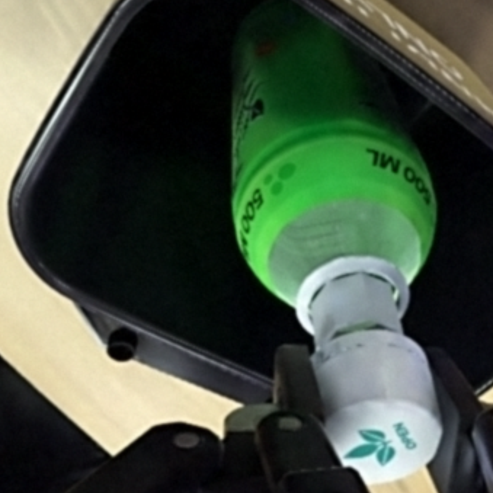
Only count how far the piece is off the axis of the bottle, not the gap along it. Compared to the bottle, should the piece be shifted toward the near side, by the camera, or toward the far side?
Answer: Toward the far side, 10.9 mm.
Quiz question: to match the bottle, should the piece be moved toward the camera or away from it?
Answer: Away from it
